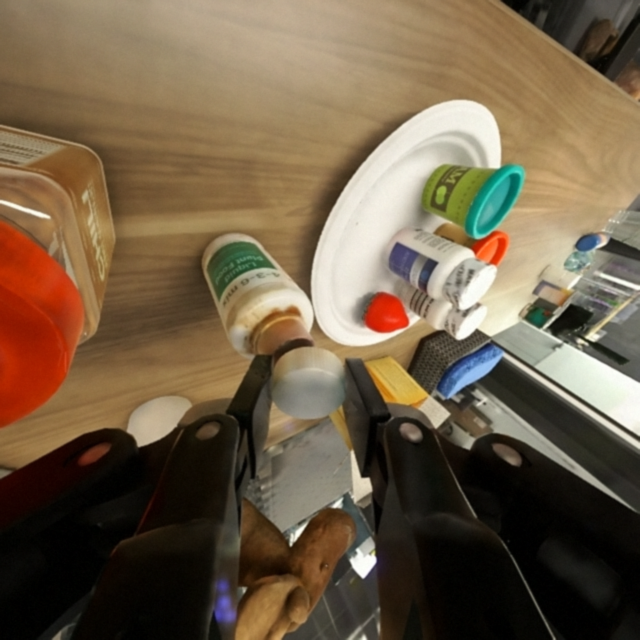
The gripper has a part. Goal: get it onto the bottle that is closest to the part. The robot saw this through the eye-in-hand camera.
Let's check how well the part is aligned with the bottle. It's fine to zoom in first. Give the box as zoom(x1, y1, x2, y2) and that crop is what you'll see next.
zoom(250, 310, 360, 420)
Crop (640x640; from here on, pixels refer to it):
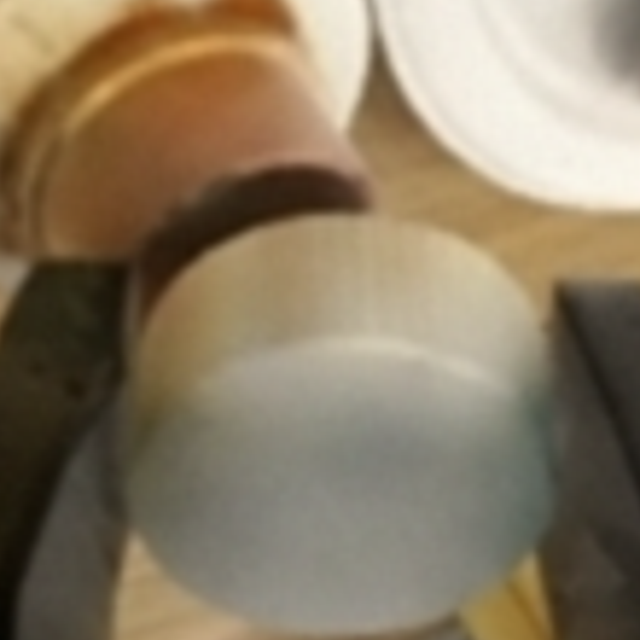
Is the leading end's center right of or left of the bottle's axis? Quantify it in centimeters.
Right, 0.20 cm
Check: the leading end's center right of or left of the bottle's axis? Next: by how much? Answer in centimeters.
Right, 0.20 cm
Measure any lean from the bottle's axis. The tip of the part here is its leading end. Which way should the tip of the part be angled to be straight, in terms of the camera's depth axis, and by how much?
Toward the camera, 17°
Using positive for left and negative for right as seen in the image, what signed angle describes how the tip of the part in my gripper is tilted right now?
-23°
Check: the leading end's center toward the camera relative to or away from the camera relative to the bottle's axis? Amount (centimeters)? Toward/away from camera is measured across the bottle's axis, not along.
Toward, 0.07 cm
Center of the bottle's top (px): x=251, y=271
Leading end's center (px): x=344, y=366
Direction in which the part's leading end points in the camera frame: [-0.04, -0.54, 0.84]
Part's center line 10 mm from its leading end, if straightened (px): x=419, y=482
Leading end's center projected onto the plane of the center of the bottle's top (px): x=270, y=251
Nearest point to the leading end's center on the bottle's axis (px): x=322, y=387
